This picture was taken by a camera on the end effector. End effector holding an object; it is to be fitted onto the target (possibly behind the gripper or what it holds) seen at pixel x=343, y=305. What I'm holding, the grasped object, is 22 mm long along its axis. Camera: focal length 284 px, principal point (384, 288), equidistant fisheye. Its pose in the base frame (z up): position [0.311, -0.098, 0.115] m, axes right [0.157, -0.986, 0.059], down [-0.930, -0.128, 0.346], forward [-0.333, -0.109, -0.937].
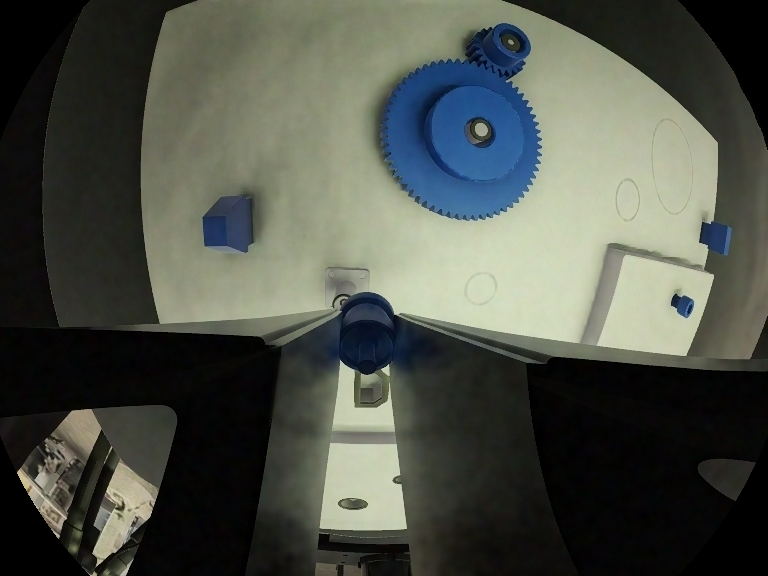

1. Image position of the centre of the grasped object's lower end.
(366, 317)
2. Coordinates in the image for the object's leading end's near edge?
(369, 291)
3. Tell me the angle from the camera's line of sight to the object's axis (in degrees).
26°
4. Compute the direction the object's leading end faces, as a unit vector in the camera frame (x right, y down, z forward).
[-0.06, -0.35, 0.94]
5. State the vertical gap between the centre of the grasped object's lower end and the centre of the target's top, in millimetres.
24.2 mm
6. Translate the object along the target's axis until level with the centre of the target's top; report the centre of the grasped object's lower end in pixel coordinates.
(366, 285)
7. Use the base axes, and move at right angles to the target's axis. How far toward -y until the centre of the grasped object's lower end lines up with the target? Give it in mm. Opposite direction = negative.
-6.8
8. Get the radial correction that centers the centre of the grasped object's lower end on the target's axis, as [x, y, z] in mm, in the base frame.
[-8.3, 6.8, 0.0]
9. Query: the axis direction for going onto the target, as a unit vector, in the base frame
[0.00, 0.00, -1.00]
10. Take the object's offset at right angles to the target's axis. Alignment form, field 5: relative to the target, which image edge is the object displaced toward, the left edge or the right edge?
Right edge
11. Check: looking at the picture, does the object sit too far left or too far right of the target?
Too far right
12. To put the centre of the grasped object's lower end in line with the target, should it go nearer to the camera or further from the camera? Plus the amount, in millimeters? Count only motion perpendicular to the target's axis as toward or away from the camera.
Further, 8.1 mm
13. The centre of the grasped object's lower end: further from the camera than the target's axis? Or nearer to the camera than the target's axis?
Nearer
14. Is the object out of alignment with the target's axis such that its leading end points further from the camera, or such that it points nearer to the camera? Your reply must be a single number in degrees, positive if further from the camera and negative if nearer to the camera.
0
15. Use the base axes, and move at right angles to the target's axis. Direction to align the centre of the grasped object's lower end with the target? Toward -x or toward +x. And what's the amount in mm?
-x, 8.3 mm
